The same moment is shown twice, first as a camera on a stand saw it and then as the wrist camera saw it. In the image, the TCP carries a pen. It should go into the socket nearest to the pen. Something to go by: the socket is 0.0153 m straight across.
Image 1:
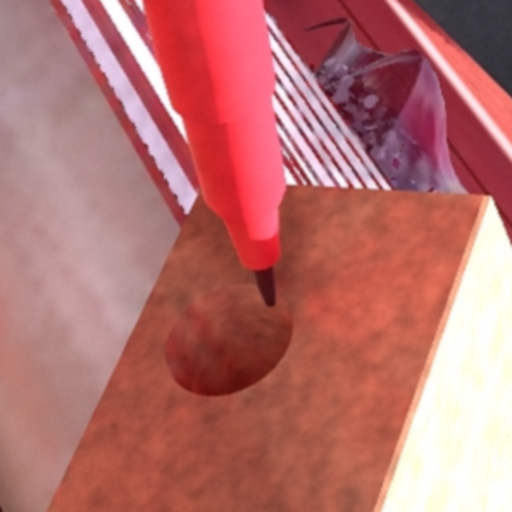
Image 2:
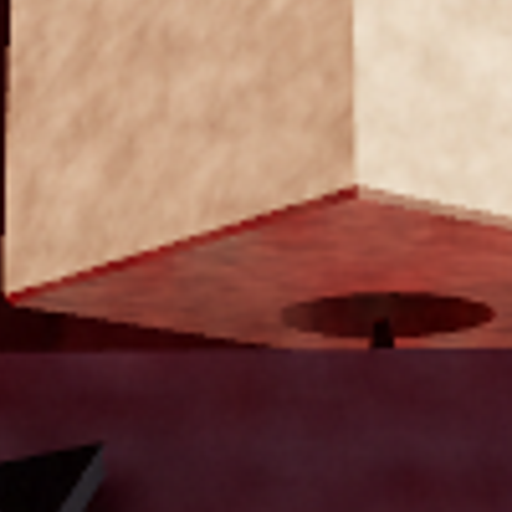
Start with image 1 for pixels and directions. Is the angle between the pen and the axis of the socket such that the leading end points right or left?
left
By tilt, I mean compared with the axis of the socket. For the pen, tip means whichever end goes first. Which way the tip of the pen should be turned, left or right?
It should be turned to the right.
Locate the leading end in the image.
(271, 306)
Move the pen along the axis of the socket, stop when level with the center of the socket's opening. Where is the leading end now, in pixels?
(275, 313)
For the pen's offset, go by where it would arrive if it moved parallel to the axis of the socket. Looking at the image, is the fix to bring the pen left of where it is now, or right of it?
The fix is to bring it left.
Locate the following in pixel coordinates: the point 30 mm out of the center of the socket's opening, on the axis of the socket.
(121, 162)
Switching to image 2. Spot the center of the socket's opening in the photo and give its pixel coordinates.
(385, 316)
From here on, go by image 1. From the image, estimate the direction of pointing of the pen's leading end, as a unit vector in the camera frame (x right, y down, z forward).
[0.22, 0.77, 0.60]
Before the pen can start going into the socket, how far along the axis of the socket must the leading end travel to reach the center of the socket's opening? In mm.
1 mm
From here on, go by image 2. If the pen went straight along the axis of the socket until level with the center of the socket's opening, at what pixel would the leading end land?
(382, 297)
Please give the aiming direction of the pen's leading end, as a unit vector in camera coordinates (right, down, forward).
[-0.04, -0.88, 0.47]
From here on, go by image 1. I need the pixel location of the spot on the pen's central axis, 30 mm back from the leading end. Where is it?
(225, 100)
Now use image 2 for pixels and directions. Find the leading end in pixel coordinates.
(382, 316)
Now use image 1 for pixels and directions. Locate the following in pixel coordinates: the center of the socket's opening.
(228, 338)
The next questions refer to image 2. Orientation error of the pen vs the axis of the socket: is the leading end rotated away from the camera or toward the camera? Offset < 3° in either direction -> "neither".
away
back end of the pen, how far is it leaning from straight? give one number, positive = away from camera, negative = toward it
-12°
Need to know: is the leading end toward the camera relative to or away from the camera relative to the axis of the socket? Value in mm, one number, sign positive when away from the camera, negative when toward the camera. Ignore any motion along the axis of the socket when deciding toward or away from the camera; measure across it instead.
-6
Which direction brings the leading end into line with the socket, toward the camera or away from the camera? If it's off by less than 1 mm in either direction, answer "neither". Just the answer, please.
away
